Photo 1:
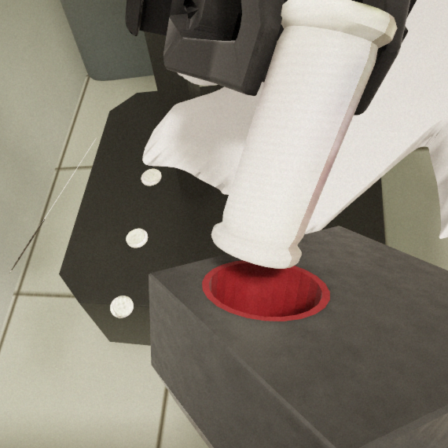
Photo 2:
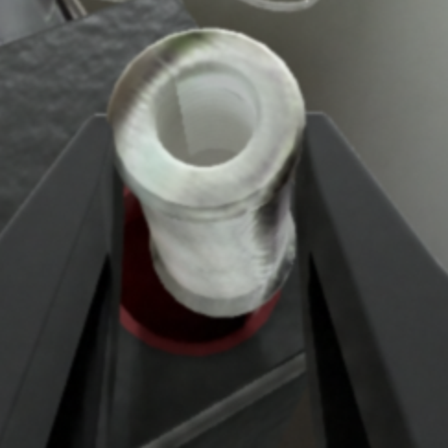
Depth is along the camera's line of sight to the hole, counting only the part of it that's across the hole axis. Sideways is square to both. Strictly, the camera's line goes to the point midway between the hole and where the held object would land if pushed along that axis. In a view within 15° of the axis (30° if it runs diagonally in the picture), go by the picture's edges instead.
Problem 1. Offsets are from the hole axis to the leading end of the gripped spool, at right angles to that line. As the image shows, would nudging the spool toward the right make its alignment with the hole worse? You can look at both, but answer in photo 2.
Yes
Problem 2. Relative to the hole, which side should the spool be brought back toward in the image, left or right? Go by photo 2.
Left
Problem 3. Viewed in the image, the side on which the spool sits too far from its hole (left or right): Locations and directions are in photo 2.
Right
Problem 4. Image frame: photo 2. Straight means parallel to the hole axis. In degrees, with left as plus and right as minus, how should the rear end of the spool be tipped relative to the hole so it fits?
-10°
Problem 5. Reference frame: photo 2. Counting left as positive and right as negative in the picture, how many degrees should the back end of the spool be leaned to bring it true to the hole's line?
-10°
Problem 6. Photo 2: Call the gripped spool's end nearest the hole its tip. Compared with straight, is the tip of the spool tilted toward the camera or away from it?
The tip is tilted 12° away from the camera.
